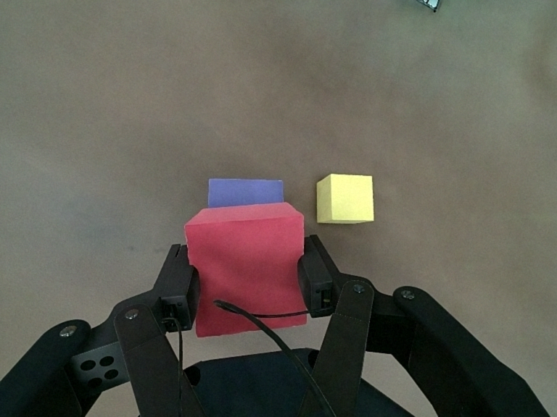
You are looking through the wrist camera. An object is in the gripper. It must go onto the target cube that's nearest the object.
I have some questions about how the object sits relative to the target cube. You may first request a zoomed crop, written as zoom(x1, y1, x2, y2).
zoom(140, 180, 350, 390)
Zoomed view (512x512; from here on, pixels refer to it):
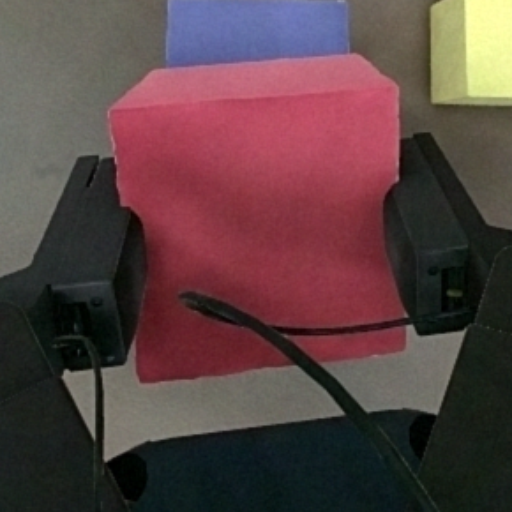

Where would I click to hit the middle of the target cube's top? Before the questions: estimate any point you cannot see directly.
(258, 88)

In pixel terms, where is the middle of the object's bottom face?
(263, 156)

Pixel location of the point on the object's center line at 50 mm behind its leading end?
(266, 223)

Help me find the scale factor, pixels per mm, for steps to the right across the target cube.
3.1

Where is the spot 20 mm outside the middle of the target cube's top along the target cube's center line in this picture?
(262, 82)

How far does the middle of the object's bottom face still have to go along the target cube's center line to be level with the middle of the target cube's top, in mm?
Hard to tell from nearly end-on: roughly 0 to 20 mm. A look from the side would help.

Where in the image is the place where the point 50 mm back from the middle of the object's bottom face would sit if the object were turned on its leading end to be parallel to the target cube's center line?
(278, 161)

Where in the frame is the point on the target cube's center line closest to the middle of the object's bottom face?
(260, 85)

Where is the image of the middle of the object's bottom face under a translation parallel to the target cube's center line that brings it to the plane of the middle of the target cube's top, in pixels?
(261, 156)

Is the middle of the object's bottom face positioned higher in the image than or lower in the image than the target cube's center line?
lower

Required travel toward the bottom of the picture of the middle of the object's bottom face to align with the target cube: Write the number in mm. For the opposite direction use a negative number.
-21.5

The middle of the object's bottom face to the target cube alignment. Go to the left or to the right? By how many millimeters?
left, 1.3 mm

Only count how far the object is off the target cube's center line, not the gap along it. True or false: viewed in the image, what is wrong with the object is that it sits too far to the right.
True

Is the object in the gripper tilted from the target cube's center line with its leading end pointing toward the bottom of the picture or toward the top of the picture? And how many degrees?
up, 16 degrees

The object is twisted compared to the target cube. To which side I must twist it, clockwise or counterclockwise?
Clockwise

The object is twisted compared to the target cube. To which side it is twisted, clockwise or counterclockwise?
Counterclockwise
